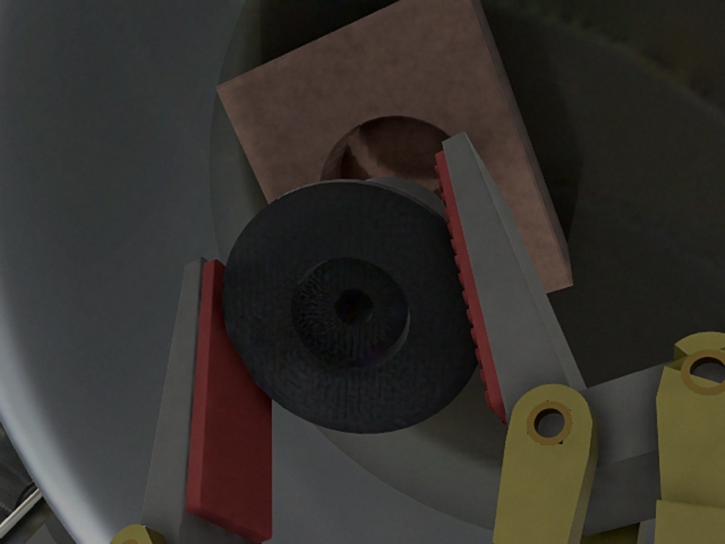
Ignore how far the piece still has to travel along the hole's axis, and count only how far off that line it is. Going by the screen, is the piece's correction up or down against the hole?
The correction is up on the screen.
